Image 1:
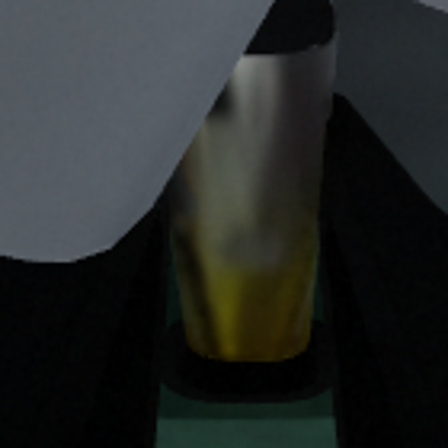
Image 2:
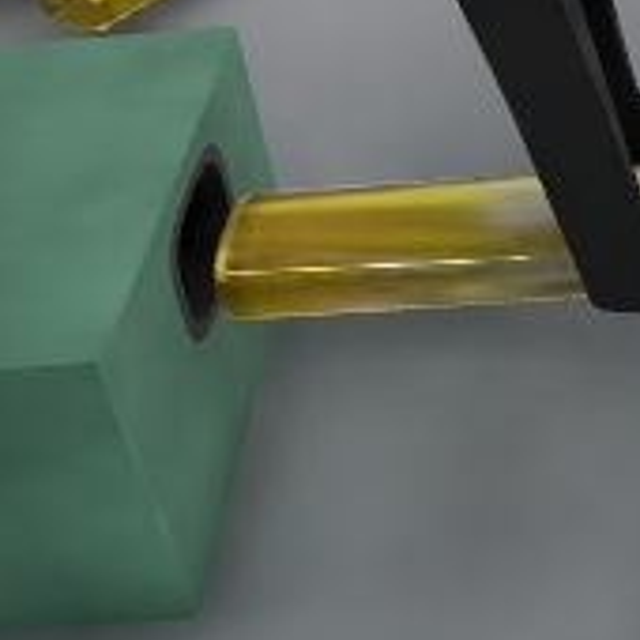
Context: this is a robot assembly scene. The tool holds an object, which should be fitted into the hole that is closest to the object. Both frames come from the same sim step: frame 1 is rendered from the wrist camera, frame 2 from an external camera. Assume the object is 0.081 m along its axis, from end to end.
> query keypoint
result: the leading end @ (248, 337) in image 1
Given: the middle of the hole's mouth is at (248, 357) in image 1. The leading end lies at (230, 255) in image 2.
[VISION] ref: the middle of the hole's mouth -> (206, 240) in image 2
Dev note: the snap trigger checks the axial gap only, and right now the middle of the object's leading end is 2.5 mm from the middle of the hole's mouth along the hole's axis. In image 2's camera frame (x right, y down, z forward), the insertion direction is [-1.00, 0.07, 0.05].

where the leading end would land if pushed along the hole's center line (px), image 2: (211, 257)
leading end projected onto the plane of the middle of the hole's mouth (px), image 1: (248, 343)
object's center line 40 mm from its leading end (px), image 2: (533, 234)
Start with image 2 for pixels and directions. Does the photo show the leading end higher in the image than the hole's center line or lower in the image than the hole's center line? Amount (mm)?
lower, 2.3 mm
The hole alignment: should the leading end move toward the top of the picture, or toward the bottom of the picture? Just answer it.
up
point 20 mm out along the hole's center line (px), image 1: (244, 307)
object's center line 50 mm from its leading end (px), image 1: (243, 179)
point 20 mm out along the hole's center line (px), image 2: (358, 228)
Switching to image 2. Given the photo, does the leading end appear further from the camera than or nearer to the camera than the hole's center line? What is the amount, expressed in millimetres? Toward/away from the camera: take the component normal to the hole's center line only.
further, 1.4 mm
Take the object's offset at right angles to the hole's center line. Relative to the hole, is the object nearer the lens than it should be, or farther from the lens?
Farther
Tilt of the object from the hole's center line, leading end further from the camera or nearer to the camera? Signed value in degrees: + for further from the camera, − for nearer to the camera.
1.1
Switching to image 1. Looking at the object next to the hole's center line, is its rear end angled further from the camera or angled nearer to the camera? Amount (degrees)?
nearer, 0.4°
